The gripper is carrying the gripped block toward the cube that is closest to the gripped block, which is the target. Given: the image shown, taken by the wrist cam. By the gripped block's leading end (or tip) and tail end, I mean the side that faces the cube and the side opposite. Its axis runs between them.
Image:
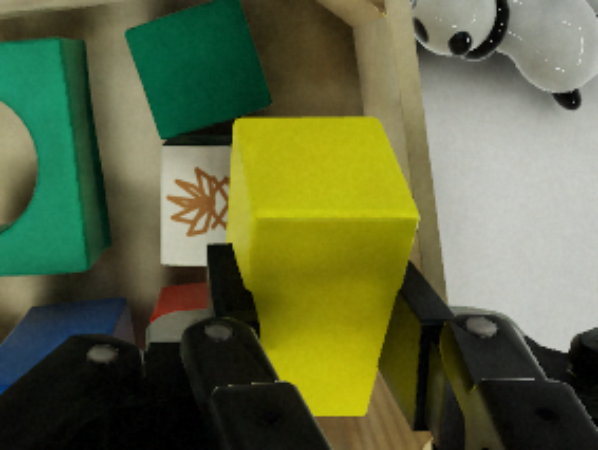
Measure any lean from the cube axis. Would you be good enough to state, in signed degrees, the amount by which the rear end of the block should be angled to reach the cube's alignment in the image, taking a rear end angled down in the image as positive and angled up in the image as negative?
-32°
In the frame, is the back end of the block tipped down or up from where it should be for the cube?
down
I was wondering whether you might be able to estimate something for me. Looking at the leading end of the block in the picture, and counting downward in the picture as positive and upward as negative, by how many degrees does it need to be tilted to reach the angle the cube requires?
+32°
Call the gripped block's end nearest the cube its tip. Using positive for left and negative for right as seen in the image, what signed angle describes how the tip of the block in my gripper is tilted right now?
5°
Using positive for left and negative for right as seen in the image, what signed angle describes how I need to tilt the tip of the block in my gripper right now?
-5°
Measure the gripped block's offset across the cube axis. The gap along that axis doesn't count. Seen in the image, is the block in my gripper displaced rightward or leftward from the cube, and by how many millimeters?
Rightward, 16.1 mm
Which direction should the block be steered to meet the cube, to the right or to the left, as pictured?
It should be steered to the left.
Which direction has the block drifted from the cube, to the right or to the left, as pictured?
It has drifted to the right.
